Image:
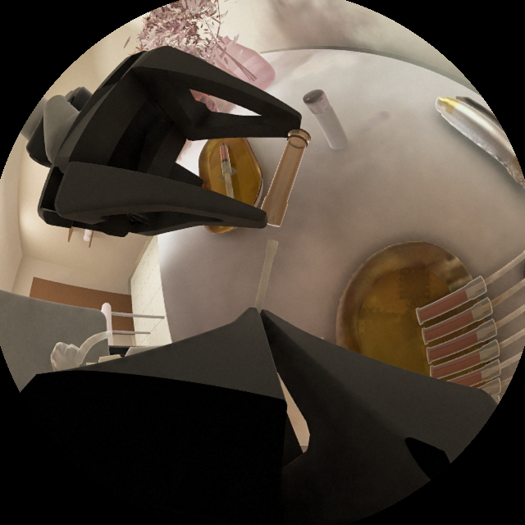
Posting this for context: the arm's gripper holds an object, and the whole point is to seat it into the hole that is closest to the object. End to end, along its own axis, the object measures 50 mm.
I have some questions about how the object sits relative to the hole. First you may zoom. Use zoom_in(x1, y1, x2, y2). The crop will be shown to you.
zoom_in(210, 200, 340, 330)
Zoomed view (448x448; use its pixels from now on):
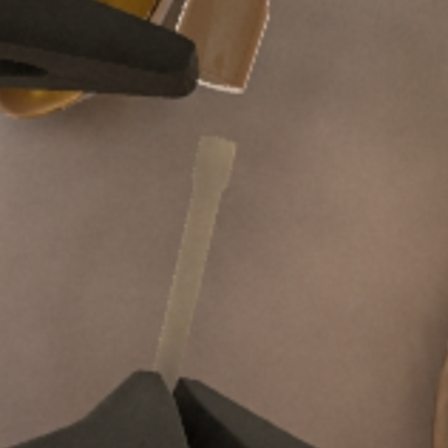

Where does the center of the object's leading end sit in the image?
(219, 137)

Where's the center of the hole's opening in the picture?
(204, 76)

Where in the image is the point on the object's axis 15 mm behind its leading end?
(190, 265)

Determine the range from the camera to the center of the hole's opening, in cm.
7.1 cm

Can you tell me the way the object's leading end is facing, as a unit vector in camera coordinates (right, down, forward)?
[0.21, -0.97, -0.13]

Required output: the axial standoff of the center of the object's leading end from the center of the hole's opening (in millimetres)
6

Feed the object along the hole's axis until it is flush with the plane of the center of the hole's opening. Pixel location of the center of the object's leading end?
(233, 89)

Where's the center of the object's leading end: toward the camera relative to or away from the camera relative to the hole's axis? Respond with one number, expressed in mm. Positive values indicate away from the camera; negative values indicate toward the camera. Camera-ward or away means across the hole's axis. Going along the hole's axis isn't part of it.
3

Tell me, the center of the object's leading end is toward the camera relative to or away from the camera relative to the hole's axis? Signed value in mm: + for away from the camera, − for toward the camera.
3

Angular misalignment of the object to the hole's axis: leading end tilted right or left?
left

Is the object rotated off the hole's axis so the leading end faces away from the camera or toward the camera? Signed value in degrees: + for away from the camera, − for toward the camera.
-5
